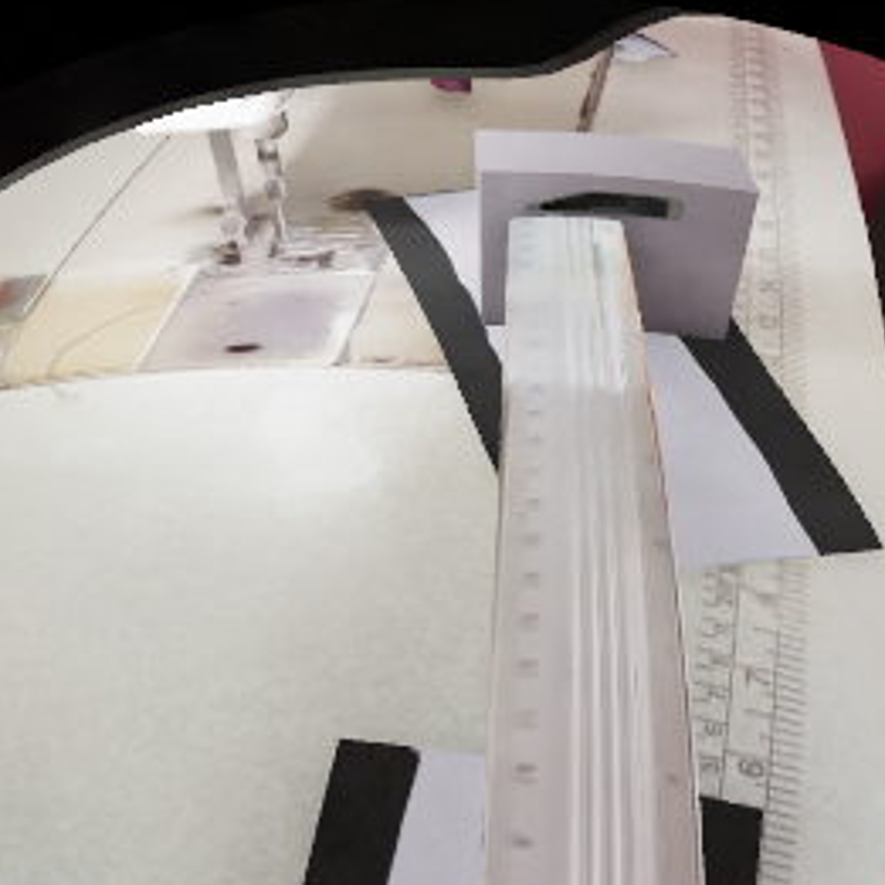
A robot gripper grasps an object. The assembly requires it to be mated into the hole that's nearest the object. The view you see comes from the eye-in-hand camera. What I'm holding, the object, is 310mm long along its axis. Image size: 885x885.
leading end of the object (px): [565, 219]
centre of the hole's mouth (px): [605, 203]
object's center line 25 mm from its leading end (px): [568, 252]
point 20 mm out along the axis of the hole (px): [612, 234]
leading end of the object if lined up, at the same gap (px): [606, 206]
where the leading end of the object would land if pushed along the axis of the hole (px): [564, 216]
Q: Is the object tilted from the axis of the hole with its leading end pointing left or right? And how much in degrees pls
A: 1.3° right
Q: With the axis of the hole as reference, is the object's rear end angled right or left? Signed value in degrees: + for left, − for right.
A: +1.3
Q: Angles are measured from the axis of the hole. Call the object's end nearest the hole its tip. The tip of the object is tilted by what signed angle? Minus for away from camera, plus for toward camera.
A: -6.7°
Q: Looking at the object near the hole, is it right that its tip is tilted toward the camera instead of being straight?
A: No
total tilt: 6.8°
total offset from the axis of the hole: 0.0116 m
